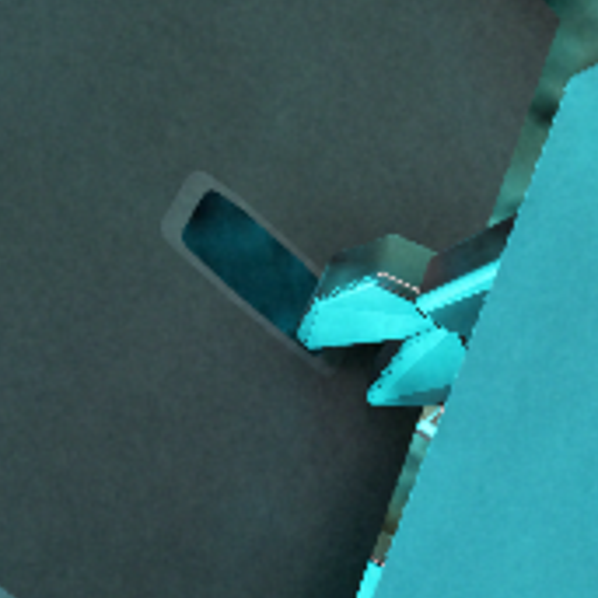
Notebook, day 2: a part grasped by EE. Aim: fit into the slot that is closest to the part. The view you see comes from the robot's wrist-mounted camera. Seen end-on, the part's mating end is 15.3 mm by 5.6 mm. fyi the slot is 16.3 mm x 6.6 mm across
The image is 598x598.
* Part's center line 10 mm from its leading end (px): (429, 310)
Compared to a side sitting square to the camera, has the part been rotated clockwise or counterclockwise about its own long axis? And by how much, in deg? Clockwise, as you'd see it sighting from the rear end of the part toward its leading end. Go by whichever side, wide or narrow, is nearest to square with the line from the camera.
36° counterclockwise
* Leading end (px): (342, 351)
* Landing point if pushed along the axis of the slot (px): (332, 356)
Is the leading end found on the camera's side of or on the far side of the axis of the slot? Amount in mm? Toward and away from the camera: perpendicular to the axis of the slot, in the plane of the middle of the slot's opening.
3.3 mm to the far side
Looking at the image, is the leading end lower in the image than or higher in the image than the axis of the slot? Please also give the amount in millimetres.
8.5 mm lower
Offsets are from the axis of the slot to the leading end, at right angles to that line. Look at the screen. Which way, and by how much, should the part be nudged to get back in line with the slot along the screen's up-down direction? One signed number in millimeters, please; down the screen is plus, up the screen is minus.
-8.5 mm
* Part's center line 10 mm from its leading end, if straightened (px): (429, 310)
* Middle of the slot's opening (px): (265, 272)
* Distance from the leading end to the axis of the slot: 9.1 mm
